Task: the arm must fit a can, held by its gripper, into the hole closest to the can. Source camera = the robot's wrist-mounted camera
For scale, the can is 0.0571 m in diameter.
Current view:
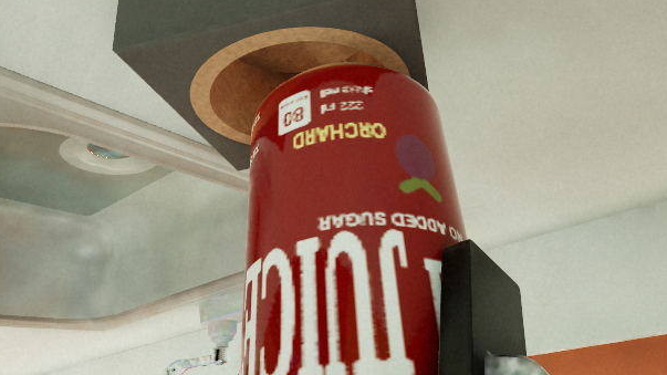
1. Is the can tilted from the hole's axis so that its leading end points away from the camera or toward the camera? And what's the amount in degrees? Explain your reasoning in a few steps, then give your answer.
If it were straight, the can would be seen about 60° from end-on
It's seen about 52° from end-on
Its rear end leans 60 - 52 = 8° toward the camera, so its leading end points away from the camera
Answer: away, 8 degrees
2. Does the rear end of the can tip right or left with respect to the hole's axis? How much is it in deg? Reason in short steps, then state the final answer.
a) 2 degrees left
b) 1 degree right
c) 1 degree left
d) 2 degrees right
Leading end at (345, 114)
50 mm back along its center line: (357, 267)
If it were straight, that would be at (366, 275)
The difference has a component of 8.1 px left
At about 3.82 px/mm, that's 8.1 / 3.82 = 2.1 mm
Its rear end leans asin(2.1 / 50) = 2° that way, so its leading end points right
Answer: a
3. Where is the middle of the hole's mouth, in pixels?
(302, 98)
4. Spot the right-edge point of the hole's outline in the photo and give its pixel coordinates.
(392, 89)
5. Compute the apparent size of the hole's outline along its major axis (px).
182 px
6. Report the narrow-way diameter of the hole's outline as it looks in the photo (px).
100 px
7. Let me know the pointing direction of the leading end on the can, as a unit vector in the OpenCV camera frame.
[-0.06, -0.81, 0.59]
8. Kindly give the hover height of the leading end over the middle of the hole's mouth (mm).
8.0 mm
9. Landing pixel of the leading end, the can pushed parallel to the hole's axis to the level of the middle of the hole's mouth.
(342, 93)
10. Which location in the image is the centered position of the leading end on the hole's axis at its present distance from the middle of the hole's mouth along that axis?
(304, 120)
